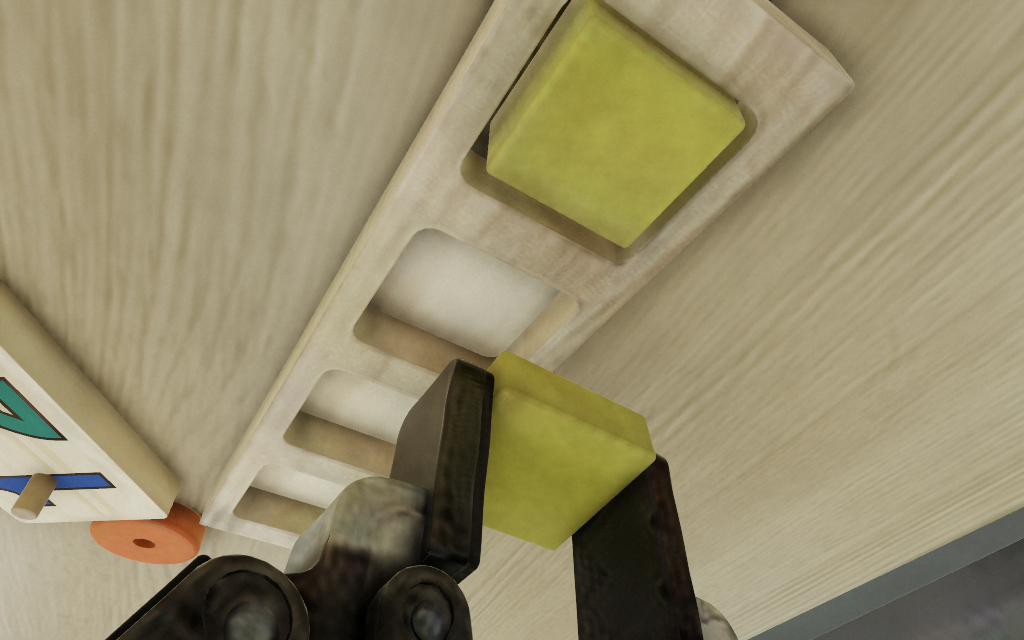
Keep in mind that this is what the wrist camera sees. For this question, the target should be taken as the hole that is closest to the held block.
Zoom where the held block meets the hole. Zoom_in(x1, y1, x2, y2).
zoom_in(200, 20, 820, 640)
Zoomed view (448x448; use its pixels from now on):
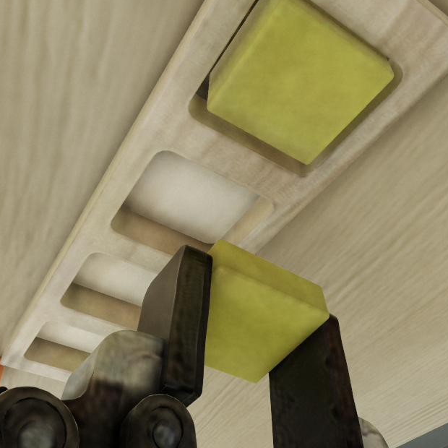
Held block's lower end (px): x=237, y=300
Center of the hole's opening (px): x=189, y=217
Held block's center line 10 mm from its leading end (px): x=240, y=330
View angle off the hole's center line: 45°
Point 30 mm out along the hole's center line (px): x=181, y=298
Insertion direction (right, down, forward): [0.02, -0.71, 0.71]
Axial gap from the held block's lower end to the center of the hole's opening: 31 mm
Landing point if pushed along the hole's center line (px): x=238, y=217

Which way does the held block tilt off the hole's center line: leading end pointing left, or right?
Left

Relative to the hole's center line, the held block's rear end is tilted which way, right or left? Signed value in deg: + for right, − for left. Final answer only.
3

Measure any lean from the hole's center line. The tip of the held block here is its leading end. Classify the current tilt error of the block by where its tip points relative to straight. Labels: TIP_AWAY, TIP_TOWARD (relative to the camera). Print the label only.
TIP_AWAY

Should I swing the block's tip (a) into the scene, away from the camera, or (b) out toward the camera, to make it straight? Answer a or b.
b

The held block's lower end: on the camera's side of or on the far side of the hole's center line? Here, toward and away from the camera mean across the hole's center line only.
Camera's side

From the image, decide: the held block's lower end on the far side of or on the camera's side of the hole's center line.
Camera's side

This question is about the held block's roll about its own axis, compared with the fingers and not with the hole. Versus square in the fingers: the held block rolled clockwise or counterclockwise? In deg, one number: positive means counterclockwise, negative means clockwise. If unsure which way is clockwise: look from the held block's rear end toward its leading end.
0

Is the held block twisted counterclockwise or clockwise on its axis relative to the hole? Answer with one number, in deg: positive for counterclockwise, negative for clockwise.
0
